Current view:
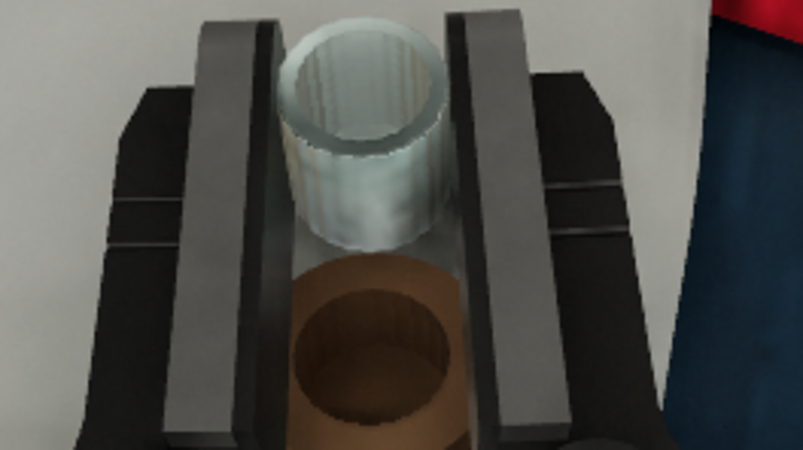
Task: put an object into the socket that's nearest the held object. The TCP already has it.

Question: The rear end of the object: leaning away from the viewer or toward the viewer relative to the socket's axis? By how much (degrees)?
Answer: 10° toward

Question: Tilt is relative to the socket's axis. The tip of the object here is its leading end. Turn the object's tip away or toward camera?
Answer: toward

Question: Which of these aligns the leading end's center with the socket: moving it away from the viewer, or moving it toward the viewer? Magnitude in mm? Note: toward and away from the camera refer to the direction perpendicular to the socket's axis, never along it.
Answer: 4.3 mm toward

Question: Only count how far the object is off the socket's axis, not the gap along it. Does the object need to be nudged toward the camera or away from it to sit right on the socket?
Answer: Toward it

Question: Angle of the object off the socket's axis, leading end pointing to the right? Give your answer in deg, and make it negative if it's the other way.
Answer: 0

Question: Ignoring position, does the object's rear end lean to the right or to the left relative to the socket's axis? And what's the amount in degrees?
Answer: 0°
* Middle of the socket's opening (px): [371, 354]
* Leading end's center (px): [371, 183]
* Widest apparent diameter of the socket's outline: 157 px
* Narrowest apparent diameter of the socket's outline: 135 px
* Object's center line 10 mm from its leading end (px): [366, 125]
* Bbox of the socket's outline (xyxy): [292, 289, 450, 425]
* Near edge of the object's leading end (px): [379, 256]
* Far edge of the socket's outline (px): [364, 289]
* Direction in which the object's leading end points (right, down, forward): [0.07, 0.69, 0.72]
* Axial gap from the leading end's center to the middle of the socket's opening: 21.0 mm
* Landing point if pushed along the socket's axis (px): [384, 317]
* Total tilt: 10°
